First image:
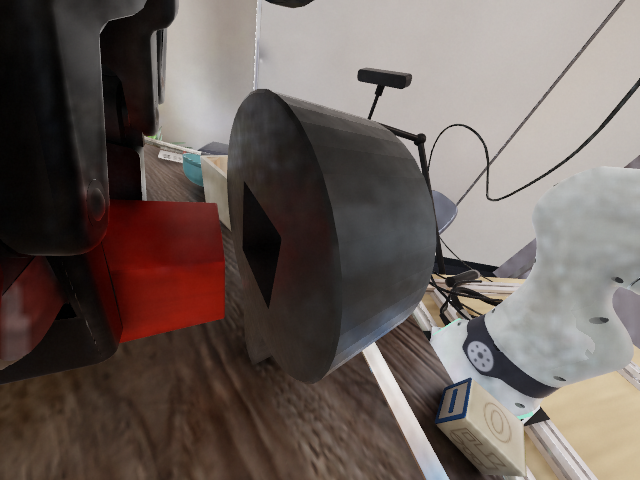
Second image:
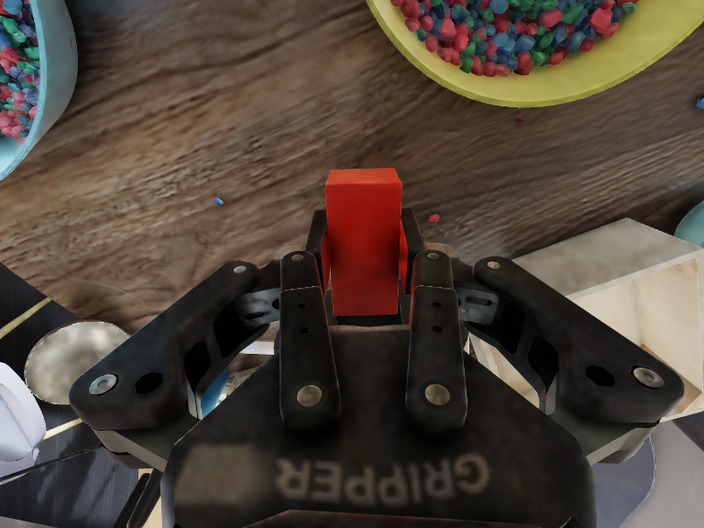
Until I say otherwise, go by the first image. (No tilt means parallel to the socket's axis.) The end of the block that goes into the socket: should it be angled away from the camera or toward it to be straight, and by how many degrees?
Away from the camera, 3°
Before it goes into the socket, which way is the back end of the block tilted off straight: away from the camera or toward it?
The back end is tilted 3° away from the camera.
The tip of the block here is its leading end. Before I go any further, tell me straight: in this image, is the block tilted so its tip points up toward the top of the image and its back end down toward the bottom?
No
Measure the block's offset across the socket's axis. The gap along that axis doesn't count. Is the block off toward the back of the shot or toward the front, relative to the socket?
Toward the back
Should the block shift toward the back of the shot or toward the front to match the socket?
Toward the front
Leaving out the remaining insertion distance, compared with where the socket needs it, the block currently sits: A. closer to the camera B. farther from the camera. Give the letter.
B
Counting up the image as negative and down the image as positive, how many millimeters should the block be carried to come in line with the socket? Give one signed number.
-2.9 mm
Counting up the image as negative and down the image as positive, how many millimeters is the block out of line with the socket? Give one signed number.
+2.9 mm
